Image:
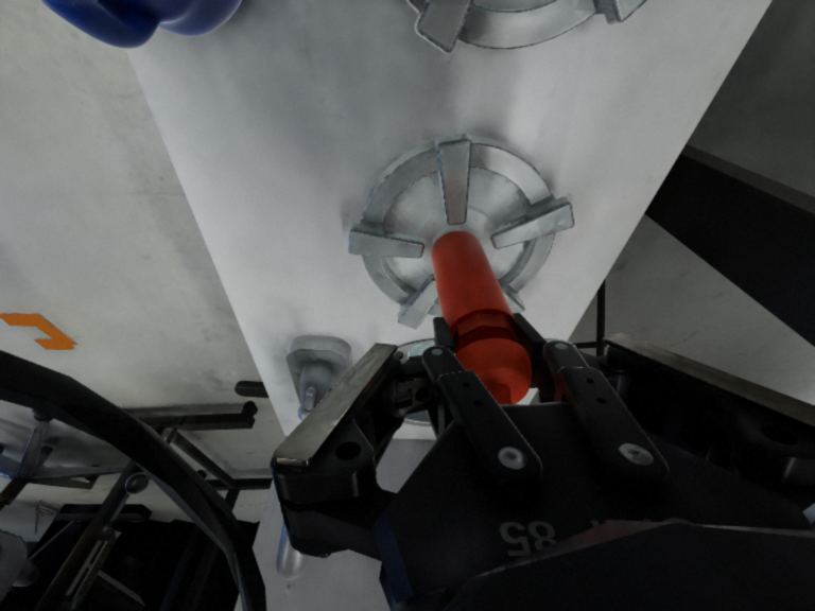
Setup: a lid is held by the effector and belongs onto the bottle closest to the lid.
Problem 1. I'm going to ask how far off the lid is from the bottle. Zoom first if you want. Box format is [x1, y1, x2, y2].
[410, 290, 550, 430]
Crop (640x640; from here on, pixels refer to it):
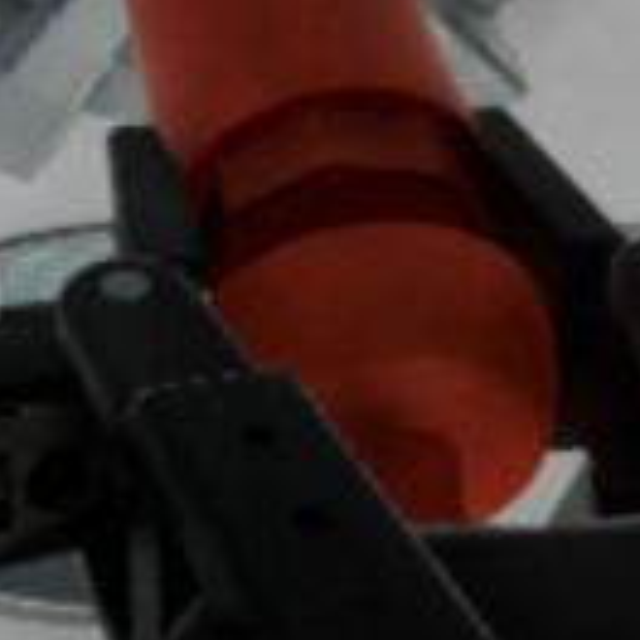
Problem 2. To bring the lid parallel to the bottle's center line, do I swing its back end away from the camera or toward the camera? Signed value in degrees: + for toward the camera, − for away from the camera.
-4.7
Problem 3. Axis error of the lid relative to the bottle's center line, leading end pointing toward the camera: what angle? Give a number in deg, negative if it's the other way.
-4.7
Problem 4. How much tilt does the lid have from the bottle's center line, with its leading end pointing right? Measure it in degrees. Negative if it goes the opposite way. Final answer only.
-1.2
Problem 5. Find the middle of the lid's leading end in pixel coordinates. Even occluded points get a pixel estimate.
(360, 354)
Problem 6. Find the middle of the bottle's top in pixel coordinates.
(344, 261)
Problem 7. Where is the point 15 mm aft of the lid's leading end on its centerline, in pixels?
(394, 483)
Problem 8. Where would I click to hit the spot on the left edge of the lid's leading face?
(181, 391)
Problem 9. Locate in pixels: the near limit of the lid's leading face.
(329, 226)
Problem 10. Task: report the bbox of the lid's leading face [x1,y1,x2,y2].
[176, 219, 548, 469]
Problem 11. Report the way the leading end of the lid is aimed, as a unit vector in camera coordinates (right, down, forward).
[0.00, -0.60, 0.80]
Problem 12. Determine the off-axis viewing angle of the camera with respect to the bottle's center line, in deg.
50.8°
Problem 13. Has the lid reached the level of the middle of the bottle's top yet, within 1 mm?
no
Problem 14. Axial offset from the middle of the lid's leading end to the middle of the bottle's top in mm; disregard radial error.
11.6 mm
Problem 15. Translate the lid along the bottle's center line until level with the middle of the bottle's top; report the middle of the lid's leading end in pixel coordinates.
(338, 262)
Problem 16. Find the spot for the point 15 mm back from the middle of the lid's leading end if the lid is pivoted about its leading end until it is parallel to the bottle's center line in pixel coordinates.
(393, 492)
